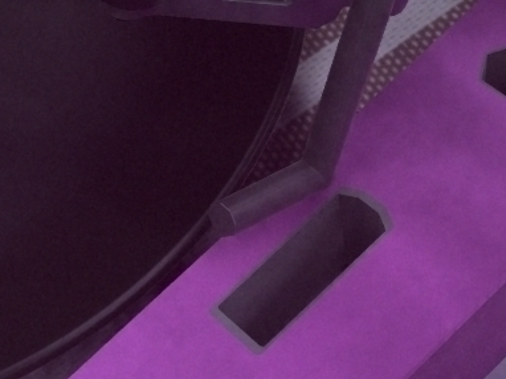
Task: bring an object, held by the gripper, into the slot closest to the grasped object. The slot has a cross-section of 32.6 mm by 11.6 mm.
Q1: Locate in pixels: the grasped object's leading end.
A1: (272, 205)

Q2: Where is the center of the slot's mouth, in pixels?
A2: (304, 265)

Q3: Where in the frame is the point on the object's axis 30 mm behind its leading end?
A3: (316, 60)

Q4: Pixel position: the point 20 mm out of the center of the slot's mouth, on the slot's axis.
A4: (294, 208)

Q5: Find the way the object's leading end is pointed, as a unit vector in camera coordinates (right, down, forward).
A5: [-0.18, 0.68, 0.71]

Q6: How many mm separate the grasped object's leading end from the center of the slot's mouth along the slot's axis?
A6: 9.0 mm

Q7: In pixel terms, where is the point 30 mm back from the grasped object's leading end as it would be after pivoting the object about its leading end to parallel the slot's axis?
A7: (250, 104)

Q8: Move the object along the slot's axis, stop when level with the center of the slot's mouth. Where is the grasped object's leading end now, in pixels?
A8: (277, 231)

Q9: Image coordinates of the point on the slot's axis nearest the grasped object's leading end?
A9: (300, 241)

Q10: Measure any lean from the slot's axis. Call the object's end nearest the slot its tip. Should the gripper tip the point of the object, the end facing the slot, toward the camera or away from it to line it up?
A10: Away from it

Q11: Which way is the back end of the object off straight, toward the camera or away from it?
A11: Away from the camera, by 17°.

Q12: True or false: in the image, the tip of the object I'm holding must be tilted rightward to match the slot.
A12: True

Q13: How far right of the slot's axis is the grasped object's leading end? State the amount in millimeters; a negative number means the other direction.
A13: -3.6

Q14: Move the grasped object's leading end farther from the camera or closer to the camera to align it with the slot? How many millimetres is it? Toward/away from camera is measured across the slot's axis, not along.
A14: Closer, 8.0 mm

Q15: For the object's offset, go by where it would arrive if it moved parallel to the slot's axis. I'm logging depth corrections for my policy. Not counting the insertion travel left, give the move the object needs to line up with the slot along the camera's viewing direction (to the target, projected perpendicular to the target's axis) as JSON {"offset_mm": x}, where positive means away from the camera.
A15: {"offset_mm": -8.0}
